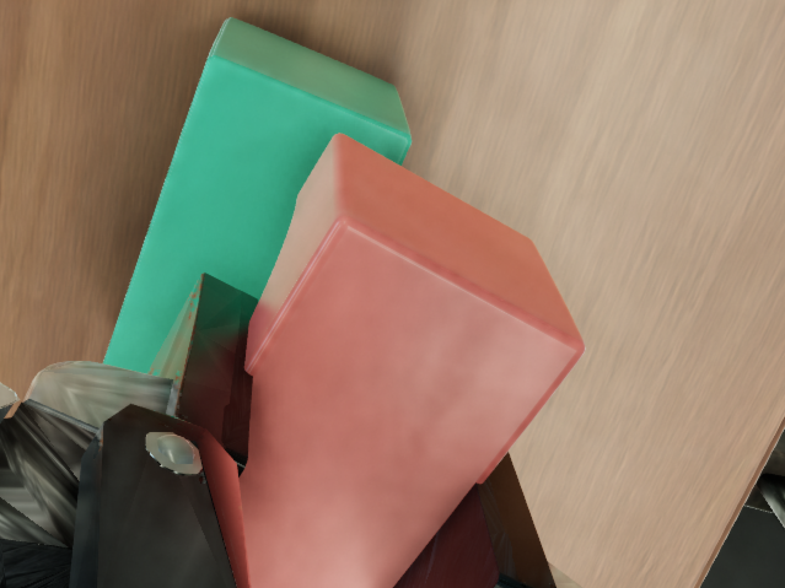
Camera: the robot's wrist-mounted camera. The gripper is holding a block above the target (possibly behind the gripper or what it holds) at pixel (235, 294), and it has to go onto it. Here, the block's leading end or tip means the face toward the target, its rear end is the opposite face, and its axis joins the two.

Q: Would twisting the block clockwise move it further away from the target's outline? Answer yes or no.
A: Yes
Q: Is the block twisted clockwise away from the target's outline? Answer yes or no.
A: Yes
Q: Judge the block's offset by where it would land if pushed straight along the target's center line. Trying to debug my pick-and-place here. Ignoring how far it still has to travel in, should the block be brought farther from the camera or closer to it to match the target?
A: Closer
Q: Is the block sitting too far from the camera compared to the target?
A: Yes
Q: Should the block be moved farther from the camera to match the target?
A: No
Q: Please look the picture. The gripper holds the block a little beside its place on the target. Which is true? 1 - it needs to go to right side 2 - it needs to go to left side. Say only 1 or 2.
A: 2
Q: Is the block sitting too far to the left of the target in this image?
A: No
